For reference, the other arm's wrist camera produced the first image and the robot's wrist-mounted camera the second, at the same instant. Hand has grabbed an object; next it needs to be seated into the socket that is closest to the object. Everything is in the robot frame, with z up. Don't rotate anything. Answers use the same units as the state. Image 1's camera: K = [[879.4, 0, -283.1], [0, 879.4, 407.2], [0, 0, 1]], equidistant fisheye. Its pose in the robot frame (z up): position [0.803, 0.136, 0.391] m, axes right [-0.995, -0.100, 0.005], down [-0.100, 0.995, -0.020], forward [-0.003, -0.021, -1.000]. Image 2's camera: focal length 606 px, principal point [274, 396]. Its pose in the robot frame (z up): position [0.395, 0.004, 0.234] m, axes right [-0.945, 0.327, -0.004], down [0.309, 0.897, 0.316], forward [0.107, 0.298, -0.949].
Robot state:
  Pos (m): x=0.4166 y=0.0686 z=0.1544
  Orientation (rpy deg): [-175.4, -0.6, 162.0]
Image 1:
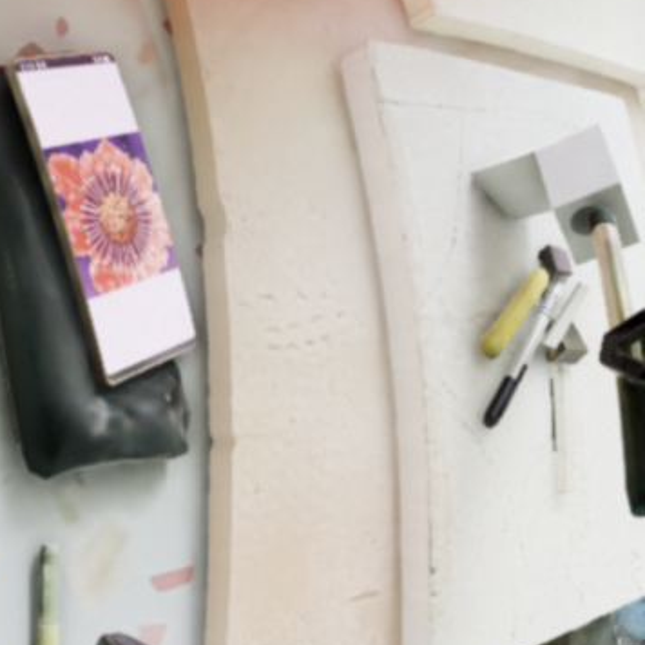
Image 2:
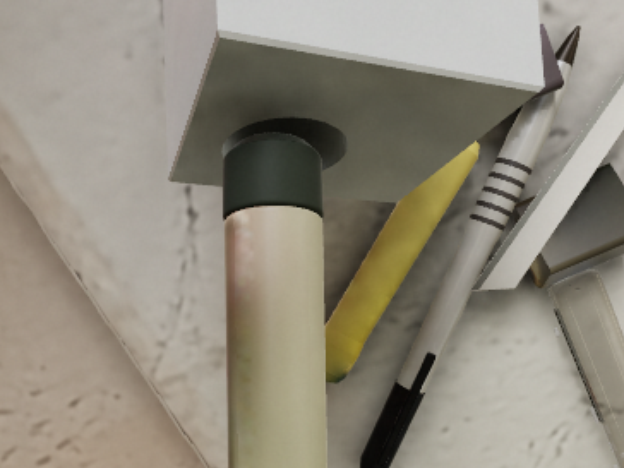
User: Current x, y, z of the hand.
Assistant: x=0.4166 y=0.0686 z=0.1544
